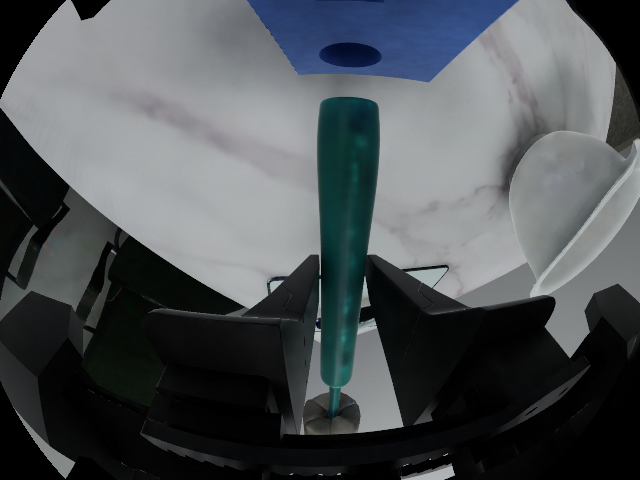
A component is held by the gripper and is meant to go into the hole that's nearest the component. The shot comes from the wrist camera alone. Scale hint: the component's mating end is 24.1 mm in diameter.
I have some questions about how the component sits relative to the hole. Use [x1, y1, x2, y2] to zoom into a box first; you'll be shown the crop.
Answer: [150, 0, 520, 370]
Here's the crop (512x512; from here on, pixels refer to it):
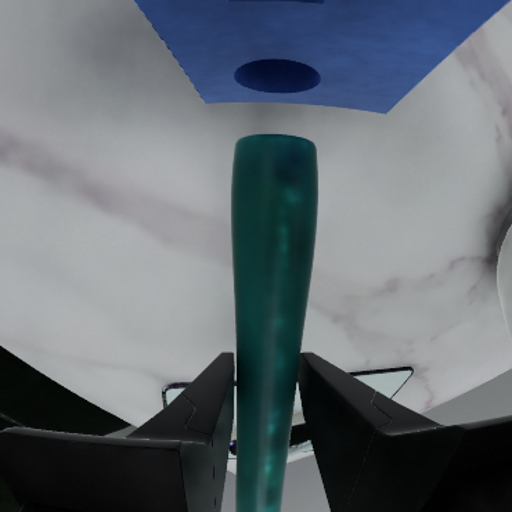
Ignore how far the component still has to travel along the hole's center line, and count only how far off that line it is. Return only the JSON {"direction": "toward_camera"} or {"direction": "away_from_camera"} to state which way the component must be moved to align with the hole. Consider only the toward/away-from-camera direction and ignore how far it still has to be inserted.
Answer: {"direction": "away_from_camera"}
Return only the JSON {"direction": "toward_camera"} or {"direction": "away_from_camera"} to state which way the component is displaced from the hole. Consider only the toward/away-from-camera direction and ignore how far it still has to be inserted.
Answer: {"direction": "toward_camera"}
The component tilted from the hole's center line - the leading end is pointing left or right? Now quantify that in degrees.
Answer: 1 degree left
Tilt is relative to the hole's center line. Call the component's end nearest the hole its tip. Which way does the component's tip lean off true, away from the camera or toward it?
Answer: Toward
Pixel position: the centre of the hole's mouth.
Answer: (277, 77)
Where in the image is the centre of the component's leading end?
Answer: (275, 140)
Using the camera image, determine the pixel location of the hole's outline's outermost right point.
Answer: (320, 80)
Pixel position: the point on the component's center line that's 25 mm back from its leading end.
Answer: (274, 228)
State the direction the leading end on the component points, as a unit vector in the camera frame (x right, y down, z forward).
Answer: [0.00, -0.93, -0.37]
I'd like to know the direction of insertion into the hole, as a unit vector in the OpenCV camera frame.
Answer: [0.03, -0.95, -0.32]
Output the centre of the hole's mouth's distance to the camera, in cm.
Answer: 11.6 cm
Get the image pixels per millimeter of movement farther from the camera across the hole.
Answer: 1.2
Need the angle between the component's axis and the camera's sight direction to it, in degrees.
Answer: 79
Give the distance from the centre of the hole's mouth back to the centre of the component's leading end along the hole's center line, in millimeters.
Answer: 25.5
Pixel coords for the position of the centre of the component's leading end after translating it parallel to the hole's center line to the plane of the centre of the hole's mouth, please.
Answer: (276, 61)
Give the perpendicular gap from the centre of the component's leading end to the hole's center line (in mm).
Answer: 12.2
